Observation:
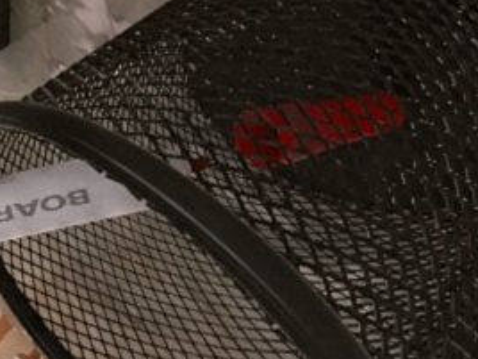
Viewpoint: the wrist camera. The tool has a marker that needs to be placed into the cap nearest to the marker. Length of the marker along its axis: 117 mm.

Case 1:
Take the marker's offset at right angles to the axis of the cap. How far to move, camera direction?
4.4 mm away from the camera.
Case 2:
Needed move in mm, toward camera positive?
-4.4 mm
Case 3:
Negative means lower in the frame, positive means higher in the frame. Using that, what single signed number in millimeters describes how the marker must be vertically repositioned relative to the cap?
+2.8 mm
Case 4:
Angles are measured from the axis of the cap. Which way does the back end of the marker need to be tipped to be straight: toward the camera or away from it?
The back end needs to be tipped toward the camera.
